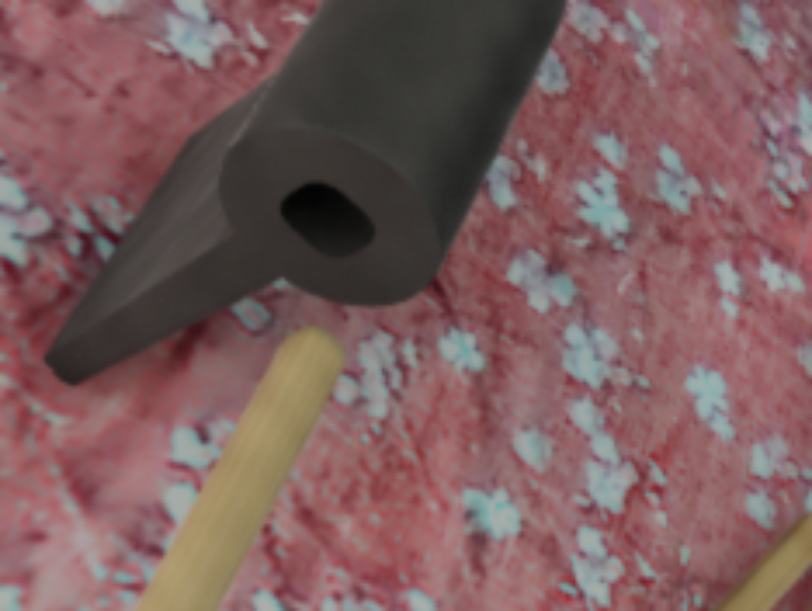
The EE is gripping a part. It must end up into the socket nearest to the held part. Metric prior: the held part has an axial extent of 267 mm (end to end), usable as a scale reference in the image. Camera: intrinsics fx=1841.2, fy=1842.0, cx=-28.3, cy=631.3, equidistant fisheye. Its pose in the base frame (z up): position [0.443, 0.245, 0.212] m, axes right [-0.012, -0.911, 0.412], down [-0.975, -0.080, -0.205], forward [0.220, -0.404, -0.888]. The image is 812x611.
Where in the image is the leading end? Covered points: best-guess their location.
(321, 339)

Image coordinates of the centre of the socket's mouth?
(327, 220)

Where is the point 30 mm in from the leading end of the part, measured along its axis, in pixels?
(212, 542)

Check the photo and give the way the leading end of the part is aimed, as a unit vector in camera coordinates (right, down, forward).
[0.47, -0.78, 0.41]

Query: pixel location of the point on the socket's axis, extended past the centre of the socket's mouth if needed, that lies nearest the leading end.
(298, 272)

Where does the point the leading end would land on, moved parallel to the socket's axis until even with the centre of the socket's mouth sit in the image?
(349, 287)

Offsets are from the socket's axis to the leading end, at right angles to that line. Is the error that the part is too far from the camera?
Yes

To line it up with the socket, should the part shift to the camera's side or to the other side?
the camera's side

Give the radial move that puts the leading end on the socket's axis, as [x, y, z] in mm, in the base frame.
[4.4, 7.0, 6.2]

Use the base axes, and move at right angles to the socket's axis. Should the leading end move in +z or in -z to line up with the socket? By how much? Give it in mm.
+z, 6 mm

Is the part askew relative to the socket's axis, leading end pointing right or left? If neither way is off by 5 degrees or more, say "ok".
ok

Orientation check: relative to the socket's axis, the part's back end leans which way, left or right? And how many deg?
0 degrees

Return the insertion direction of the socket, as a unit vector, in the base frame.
[0.84, -0.54, 0.00]

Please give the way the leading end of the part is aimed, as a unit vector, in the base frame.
[0.85, -0.53, -0.01]

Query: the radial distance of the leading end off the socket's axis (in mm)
10 mm
